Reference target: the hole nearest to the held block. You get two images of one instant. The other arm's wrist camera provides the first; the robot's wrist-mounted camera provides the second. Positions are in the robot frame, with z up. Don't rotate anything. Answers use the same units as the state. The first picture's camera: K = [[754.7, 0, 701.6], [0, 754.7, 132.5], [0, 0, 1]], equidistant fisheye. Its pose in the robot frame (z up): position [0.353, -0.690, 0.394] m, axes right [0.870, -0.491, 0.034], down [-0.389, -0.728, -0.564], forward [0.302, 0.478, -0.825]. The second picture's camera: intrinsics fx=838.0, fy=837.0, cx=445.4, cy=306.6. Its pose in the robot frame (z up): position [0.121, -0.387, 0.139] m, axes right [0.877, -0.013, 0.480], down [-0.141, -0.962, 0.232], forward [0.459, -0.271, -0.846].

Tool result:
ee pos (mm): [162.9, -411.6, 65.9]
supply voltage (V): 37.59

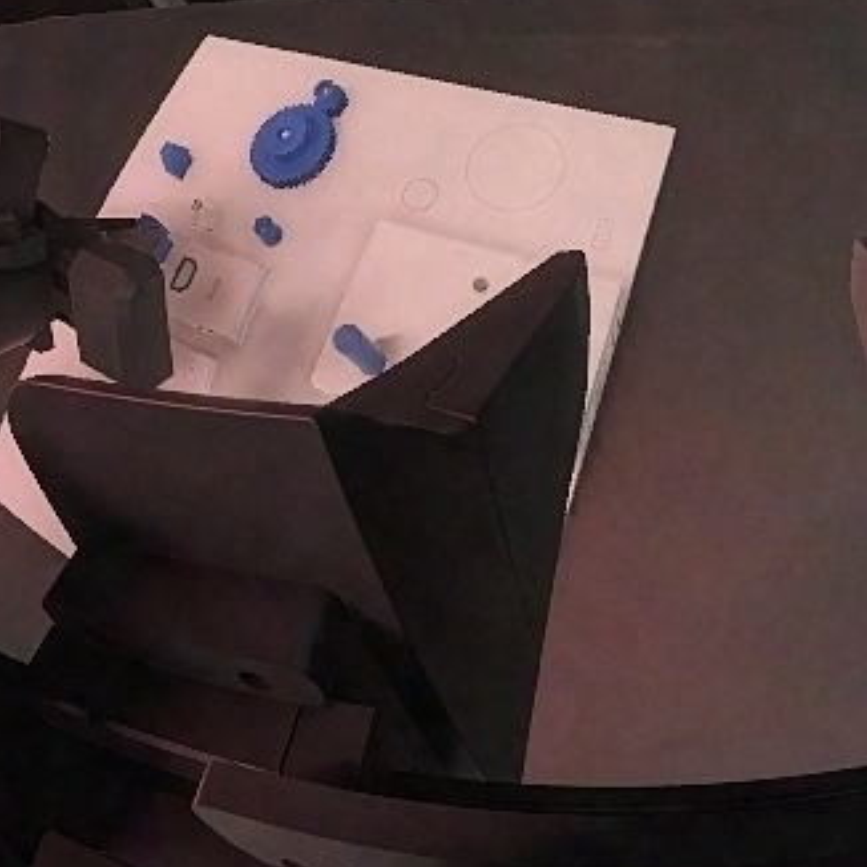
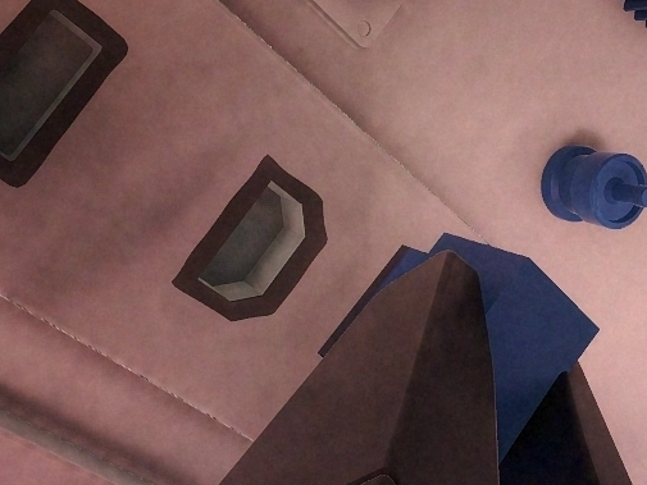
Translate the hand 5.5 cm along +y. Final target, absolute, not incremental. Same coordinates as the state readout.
[162.9, -356.6, 65.9]
